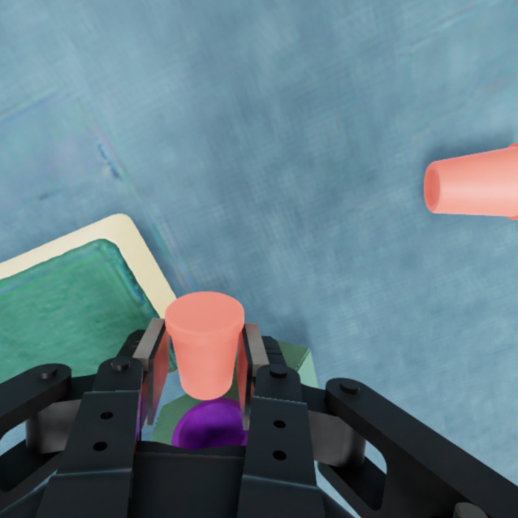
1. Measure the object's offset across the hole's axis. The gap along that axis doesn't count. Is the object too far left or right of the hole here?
right
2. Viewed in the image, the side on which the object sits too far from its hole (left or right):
Right
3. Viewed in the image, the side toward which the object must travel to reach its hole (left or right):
Left
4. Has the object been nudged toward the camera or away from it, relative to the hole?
Away from it
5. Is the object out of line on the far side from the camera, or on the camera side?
On the far side from the camera, 10.7 mm.
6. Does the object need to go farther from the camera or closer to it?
Closer to the camera, by 10.7 mm.
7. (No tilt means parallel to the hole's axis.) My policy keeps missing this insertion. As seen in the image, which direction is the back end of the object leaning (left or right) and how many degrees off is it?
Right, 14 degrees
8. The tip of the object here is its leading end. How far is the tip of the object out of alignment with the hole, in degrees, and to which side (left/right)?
14 degrees, left
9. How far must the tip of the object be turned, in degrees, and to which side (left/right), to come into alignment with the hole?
14 degrees, right
